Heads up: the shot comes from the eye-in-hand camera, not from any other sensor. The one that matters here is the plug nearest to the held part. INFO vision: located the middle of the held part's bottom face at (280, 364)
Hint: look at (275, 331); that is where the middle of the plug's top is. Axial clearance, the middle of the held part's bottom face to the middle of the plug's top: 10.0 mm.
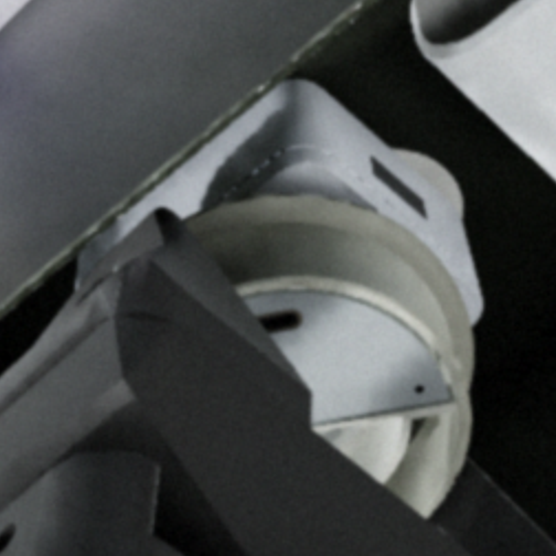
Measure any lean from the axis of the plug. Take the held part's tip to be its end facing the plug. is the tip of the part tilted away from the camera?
yes

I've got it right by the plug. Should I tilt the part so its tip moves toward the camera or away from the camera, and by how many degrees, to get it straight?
Tip toward the camera, 12°

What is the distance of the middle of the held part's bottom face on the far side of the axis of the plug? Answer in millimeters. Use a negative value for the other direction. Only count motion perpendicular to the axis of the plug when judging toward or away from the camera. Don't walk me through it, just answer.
-2.8

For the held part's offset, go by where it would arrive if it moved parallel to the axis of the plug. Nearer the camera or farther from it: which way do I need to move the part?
Farther from it.

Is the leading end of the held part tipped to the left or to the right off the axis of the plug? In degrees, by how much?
1 deg left

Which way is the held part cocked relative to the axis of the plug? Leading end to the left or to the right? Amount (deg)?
1 deg left

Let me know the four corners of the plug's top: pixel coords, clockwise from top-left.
(52, 352), (306, 147), (501, 311), (250, 478)

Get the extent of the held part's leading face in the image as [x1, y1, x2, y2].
[89, 190, 470, 515]

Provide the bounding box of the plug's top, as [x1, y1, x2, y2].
[52, 147, 501, 478]

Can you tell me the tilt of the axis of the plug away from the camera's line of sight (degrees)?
44

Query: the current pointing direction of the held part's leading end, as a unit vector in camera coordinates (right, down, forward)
[-0.03, -0.48, 0.88]

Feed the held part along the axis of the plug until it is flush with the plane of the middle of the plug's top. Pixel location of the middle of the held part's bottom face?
(276, 318)

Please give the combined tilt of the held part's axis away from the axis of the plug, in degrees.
12
